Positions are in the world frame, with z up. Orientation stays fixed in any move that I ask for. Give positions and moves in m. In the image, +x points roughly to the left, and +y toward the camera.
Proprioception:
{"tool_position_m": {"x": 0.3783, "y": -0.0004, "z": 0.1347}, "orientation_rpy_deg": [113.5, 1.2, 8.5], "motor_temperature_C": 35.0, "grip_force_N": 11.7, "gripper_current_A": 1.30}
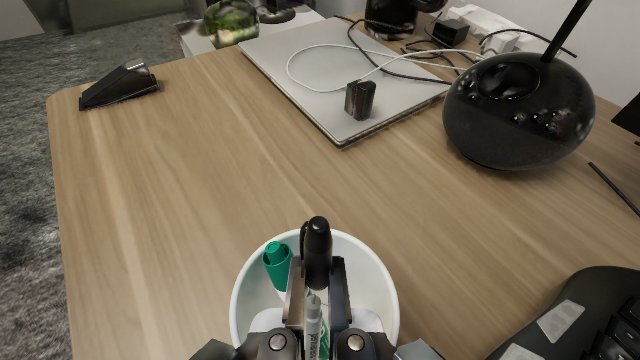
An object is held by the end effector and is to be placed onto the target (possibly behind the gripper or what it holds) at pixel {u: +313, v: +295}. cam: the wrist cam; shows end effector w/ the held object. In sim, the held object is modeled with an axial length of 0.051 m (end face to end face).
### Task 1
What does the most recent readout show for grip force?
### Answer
11.7 N
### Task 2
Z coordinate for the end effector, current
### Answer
0.1347
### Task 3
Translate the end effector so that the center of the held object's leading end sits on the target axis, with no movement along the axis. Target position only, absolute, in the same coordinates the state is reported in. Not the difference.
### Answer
{"x": 0.3800, "y": 0.0001, "z": 0.1347}
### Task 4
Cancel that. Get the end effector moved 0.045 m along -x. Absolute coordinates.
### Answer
{"x": 0.3333, "y": -0.0004, "z": 0.1347}
